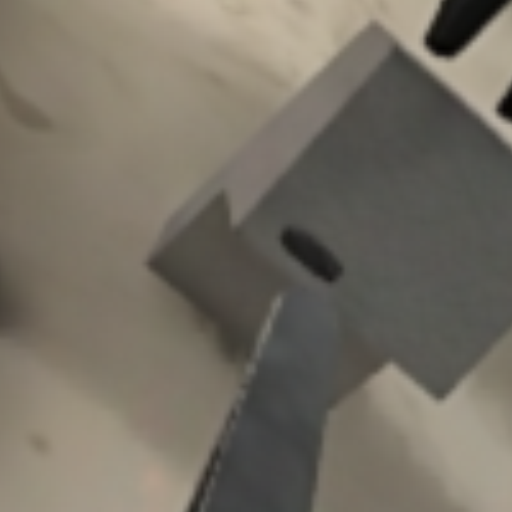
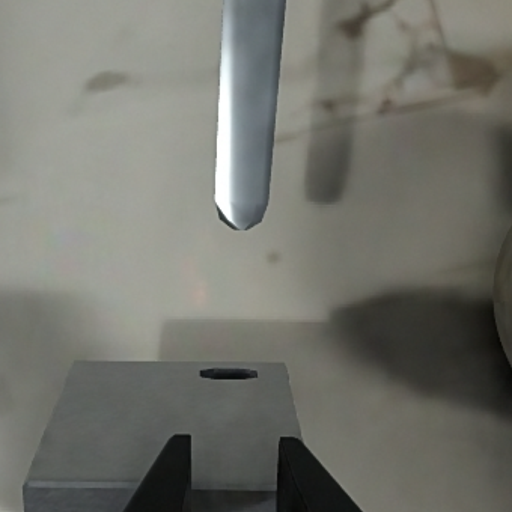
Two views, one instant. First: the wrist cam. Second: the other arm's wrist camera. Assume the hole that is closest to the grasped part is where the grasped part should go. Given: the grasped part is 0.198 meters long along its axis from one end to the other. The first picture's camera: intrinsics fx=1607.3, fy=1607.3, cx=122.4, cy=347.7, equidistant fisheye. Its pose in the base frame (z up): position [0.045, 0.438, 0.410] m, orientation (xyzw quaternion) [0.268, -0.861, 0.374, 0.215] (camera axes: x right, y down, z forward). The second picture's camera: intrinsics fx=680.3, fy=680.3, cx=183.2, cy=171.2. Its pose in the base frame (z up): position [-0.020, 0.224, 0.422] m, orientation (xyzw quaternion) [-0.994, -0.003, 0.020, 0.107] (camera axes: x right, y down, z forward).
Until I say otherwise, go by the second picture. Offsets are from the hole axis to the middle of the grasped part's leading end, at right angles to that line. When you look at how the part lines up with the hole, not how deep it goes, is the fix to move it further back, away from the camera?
No

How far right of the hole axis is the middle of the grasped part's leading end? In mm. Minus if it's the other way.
2

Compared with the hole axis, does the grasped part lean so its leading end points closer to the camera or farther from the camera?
Closer

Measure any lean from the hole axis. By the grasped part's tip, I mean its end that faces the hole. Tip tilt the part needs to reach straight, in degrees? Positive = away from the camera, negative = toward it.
+13°

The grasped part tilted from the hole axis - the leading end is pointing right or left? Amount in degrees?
Left, 3°

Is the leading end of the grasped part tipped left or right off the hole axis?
Left
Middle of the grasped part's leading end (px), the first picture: [312, 304]
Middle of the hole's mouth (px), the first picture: [311, 254]
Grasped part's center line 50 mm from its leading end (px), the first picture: [266, 463]
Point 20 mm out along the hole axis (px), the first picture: [321, 285]
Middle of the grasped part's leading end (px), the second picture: [239, 229]
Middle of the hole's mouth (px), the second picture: [228, 373]
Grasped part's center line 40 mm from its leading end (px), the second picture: [251, 39]
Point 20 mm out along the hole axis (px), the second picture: [228, 288]
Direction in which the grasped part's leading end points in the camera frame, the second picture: [-0.06, 1.00, 0.00]
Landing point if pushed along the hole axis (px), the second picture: [238, 370]
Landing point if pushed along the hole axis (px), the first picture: [296, 251]
